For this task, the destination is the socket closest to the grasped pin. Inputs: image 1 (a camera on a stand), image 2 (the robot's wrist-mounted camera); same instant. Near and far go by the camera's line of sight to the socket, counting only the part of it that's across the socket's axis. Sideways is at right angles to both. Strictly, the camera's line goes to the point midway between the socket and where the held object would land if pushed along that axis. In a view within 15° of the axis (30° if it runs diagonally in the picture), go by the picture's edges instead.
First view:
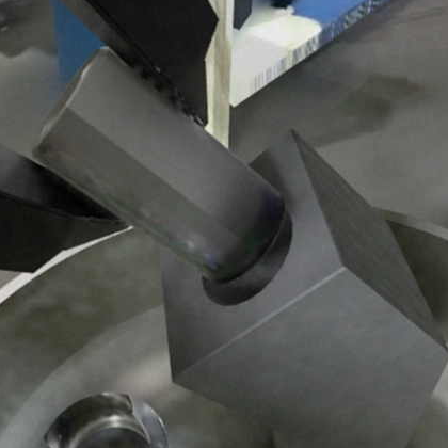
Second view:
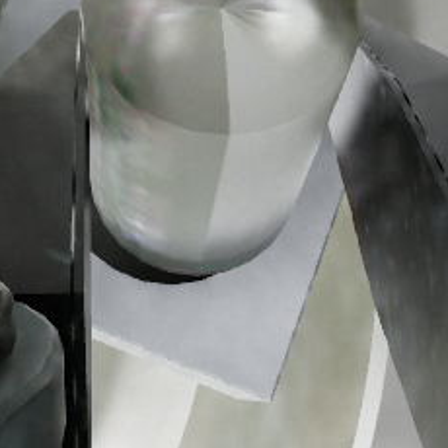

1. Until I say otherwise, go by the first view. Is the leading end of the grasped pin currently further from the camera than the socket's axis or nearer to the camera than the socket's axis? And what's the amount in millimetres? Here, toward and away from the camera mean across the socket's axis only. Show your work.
Leading end at x=246, y=239, socket at x=244, y=252
Gap along the axis ≈ 2.5 mm
Pushed straight in, it lands at x=254, y=244
Its miss has a component of 3.2 px nearer to the camera
Scale that way ≈ 2.76 px/mm
Offset = 3.2 / 2.76 = 1.2 mm
So: Nearer, 1.2 mm
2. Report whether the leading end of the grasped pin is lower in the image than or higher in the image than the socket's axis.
Higher
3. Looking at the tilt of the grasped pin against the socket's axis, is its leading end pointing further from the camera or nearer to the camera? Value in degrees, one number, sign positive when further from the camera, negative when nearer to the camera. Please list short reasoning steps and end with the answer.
If it were straight, the grasped pin would be seen about 53° from end-on
It's seen about 63° from end-on
Its back end leans 63 - 53 = 10° further from the camera, so its leading end points nearer to the camera
So: -10
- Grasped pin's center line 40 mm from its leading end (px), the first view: x=95, y=123
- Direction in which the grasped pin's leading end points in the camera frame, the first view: [0.75, 0.49, 0.44]
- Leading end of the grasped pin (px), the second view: x=192, y=176
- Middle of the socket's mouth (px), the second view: x=168, y=171
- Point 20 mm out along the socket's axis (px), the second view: x=176, y=141
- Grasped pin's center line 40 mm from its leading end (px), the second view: x=216, y=31
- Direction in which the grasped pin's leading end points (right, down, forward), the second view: [0.04, 0.44, 0.89]
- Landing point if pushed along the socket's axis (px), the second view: x=191, y=179
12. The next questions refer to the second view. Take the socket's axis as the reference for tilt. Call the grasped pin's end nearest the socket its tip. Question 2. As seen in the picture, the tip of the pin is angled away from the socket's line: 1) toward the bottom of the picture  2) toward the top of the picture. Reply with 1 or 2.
1
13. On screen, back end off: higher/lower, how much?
Higher, 10°
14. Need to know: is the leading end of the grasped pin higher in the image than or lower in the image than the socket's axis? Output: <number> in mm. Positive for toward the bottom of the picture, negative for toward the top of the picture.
1.0
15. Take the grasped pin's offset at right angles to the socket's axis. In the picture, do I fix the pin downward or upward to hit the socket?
Fix it upward in the picture.
